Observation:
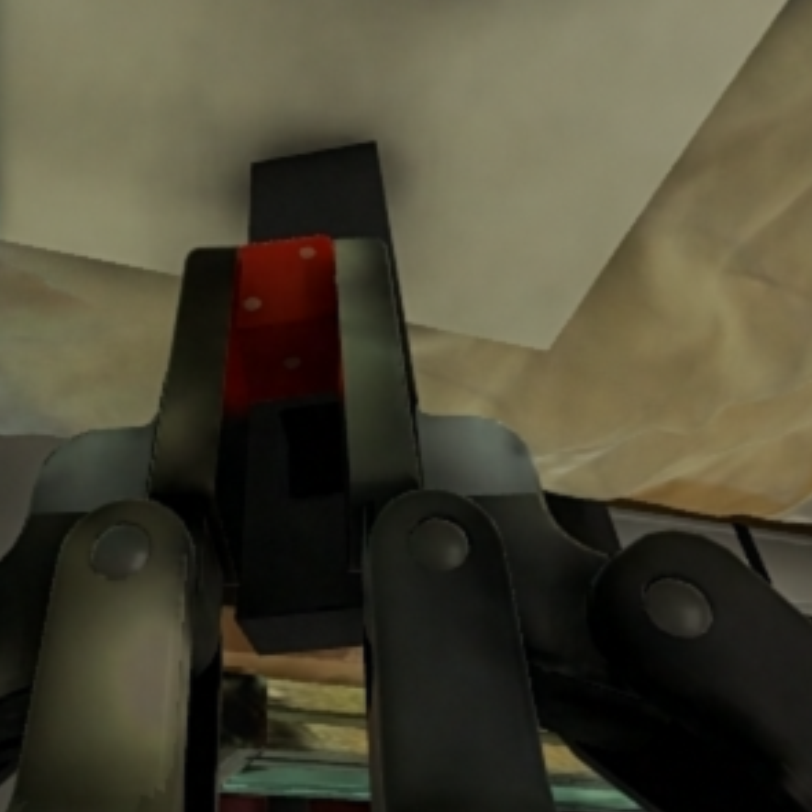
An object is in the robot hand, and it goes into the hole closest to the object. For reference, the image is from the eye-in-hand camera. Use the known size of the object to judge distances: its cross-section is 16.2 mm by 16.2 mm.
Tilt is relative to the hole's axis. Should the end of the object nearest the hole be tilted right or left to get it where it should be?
right
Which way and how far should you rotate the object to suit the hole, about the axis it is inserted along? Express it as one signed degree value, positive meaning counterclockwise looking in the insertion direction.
-7.2°
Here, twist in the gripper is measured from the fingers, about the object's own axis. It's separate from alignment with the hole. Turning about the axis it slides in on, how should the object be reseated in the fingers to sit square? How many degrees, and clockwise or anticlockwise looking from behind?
8.0 degrees clockwise
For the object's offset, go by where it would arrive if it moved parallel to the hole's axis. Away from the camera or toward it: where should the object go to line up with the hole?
Toward it
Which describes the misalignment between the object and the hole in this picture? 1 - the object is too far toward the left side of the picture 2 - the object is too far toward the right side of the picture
1
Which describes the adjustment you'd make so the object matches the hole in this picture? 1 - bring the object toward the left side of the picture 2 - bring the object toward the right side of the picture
2
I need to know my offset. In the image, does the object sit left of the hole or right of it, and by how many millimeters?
Left of it, 2.3 mm
